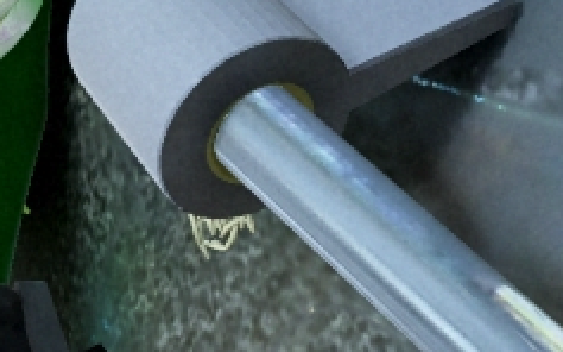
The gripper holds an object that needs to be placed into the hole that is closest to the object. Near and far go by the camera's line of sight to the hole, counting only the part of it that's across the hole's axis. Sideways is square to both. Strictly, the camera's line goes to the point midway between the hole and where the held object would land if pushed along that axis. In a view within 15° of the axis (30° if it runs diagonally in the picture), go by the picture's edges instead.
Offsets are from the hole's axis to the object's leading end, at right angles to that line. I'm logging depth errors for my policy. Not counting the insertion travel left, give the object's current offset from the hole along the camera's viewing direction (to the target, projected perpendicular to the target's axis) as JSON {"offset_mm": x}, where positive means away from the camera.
{"offset_mm": -9}
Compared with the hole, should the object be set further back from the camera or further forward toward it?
Further back
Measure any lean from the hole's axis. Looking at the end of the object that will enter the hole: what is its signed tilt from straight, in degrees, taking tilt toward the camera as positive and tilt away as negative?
10.2°
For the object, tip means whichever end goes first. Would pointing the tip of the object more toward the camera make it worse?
Yes
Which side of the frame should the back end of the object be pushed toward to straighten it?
Left
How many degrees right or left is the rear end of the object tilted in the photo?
5.1° right.
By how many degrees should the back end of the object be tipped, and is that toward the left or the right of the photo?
5.1°, toward the left.
